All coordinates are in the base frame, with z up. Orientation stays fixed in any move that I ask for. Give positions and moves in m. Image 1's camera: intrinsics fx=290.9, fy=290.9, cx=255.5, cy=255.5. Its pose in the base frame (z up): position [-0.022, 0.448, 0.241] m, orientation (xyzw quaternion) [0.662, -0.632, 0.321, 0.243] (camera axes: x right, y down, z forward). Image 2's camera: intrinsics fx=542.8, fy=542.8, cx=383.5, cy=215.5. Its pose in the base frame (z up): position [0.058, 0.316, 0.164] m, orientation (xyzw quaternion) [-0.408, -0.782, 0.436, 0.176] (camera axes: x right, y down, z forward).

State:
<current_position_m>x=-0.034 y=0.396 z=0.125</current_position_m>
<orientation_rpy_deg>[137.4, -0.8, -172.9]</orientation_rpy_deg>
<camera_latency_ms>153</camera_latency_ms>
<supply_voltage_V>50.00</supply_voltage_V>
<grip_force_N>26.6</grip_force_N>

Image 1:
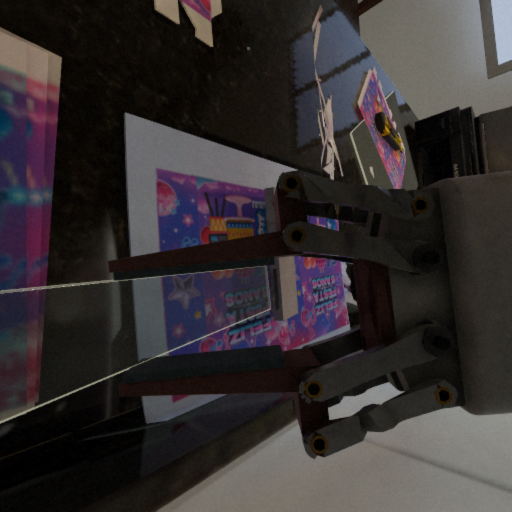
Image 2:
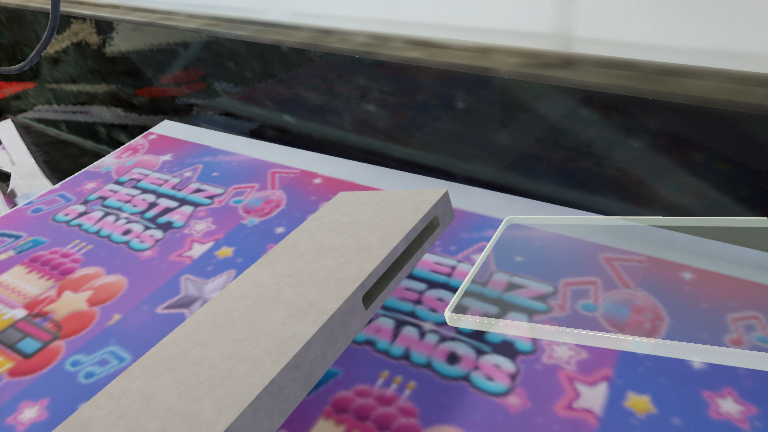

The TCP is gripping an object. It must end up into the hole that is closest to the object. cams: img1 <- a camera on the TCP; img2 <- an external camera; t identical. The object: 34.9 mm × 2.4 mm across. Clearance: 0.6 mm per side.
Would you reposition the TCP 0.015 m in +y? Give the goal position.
x=-0.034 y=0.411 z=0.125
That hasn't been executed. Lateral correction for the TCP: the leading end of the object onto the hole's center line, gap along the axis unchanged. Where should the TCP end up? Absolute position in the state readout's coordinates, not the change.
x=-0.038 y=0.396 z=0.122
